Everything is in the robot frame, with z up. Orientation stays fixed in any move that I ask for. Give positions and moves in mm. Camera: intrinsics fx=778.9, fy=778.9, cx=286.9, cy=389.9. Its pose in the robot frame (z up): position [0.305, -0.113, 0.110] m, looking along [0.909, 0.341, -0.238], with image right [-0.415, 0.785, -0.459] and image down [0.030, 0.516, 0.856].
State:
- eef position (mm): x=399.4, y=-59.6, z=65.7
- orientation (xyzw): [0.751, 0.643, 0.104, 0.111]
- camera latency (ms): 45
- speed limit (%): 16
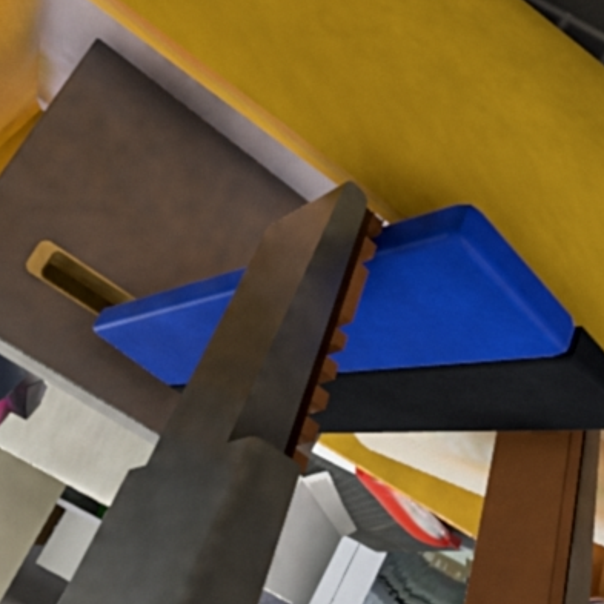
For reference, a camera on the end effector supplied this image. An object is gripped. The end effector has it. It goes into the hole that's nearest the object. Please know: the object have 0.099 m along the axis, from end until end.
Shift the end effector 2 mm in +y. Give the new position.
x=399.4, y=-57.6, z=65.7

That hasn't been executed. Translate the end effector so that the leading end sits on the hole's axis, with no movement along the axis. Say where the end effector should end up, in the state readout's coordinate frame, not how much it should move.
x=399.4, y=-71.9, z=56.8
